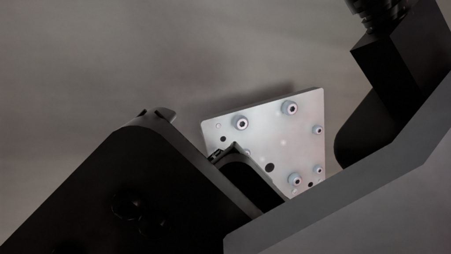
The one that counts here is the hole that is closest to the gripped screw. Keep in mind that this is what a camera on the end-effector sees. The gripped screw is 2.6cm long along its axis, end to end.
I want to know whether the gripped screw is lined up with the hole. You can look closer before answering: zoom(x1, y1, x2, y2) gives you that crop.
zoom(180, 100, 280, 200)
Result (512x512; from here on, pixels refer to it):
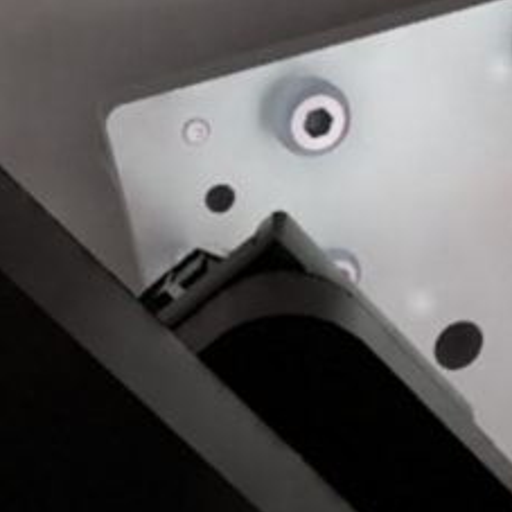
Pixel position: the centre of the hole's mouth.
(220, 198)
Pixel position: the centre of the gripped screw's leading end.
(187, 255)
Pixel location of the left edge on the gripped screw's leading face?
(176, 256)
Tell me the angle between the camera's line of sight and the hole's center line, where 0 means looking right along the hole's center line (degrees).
27 degrees
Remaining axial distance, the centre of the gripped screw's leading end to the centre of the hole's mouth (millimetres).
1.3 mm
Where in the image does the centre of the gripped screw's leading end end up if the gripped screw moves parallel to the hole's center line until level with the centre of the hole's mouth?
(185, 252)
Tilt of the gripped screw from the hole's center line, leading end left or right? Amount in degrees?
Unclear from this view: probably between 9 degrees left and 43 degrees right. I'd look again from closer, or from another side.
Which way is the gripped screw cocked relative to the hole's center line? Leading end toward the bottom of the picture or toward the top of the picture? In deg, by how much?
Unclear from this view: somewhere between 31 degrees up and 21 degrees down. I'd look again from closer, or from another side.
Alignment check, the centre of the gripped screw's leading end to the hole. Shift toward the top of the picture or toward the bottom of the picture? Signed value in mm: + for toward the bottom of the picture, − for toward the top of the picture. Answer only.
-8.6
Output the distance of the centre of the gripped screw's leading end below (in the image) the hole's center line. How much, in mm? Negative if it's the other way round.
8.6
